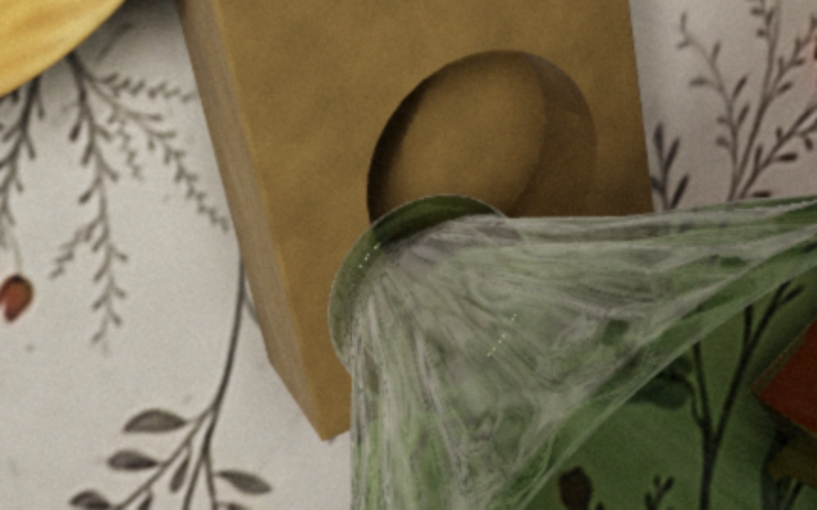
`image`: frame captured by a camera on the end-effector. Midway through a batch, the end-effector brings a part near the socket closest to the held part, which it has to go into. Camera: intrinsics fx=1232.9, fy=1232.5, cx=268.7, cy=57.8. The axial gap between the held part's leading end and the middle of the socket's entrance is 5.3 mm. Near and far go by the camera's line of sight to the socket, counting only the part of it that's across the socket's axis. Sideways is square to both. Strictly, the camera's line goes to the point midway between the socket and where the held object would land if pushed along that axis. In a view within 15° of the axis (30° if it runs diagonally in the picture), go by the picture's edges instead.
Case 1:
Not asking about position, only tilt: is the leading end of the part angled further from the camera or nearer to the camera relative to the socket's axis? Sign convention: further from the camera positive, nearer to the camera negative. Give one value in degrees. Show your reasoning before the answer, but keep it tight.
If it were straight, the part would be seen about 38° from end-on
It's seen about 38° from end-on
Its rear end leans 38 - 38 = 0°
=> 0

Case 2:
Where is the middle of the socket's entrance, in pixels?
(485, 174)

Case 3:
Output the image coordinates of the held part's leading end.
(427, 294)

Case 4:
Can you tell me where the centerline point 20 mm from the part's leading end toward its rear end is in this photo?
(500, 368)

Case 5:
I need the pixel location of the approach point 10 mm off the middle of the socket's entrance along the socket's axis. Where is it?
(522, 201)

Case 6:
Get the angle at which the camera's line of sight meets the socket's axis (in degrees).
36

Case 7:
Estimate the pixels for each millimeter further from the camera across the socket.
5.9

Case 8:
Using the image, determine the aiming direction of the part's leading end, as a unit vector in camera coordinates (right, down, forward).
[-0.33, -0.27, 0.91]

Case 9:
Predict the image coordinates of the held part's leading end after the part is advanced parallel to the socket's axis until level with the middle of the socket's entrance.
(410, 277)

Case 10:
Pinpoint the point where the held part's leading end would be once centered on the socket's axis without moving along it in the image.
(504, 188)
